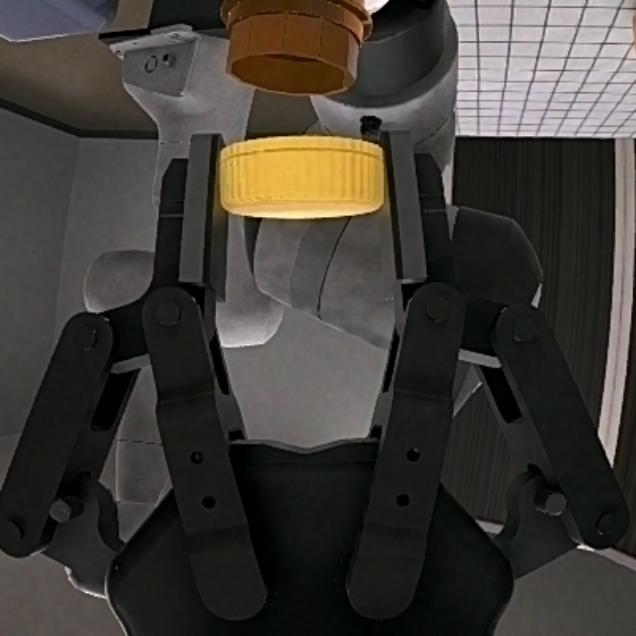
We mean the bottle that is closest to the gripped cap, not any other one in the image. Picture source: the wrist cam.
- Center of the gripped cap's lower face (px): [301, 154]
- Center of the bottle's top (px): [289, 76]
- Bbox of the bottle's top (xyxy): [225, 51, 355, 95]
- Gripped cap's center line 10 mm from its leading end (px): [302, 195]
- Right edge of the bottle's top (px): [354, 83]
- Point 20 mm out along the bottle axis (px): [281, 151]
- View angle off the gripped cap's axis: 78°
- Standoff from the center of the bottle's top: 20.8 mm
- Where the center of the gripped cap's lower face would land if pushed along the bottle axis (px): [309, 73]

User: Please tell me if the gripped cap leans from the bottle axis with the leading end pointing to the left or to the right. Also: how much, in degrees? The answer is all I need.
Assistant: Left, 6°

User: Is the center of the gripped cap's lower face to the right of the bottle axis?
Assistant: Yes

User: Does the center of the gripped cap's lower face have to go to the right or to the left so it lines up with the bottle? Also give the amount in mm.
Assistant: Left, 5.1 mm
